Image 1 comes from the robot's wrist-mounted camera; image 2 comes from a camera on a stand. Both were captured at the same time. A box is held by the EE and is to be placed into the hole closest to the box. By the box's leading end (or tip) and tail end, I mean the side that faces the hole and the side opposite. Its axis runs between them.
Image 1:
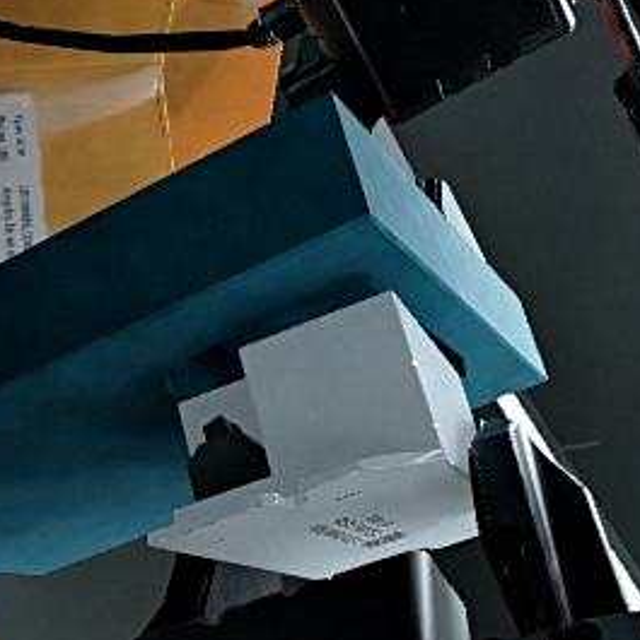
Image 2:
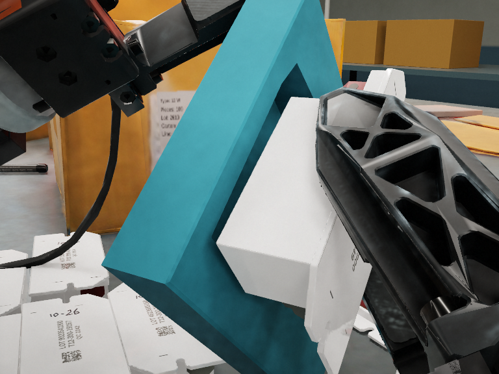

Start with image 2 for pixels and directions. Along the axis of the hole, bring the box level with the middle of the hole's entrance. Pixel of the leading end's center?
(271, 189)
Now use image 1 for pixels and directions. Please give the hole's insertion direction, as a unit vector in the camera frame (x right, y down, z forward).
[-0.25, -0.91, 0.32]
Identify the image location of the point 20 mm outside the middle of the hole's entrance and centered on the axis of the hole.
(357, 483)
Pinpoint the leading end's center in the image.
(327, 387)
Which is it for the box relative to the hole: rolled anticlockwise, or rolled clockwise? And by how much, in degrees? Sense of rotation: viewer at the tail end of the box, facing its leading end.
Clockwise, 6°
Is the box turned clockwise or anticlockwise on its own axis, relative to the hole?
Clockwise
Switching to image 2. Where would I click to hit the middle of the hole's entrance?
(279, 176)
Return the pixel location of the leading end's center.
(283, 191)
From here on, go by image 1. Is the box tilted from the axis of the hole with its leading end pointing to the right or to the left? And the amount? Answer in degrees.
Left, 1°
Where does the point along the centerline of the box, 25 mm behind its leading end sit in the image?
(369, 526)
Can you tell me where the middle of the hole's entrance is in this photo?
(326, 377)
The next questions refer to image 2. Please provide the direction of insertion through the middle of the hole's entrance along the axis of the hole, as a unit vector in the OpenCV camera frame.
[-0.87, -0.15, 0.47]
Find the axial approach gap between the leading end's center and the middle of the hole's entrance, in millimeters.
3.8 mm
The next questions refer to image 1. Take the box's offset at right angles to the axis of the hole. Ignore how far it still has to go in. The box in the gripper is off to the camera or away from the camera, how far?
To the camera, 6.0 mm.
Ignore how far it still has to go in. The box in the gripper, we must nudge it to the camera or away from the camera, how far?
Away from the camera, 6.0 mm.
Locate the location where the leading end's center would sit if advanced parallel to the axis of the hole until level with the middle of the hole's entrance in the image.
(321, 366)
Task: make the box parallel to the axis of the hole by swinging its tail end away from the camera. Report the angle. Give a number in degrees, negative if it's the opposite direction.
-1
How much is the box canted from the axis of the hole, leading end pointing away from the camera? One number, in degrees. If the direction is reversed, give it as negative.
-1
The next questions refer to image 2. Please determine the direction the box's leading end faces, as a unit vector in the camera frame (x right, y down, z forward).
[-0.87, -0.13, 0.47]
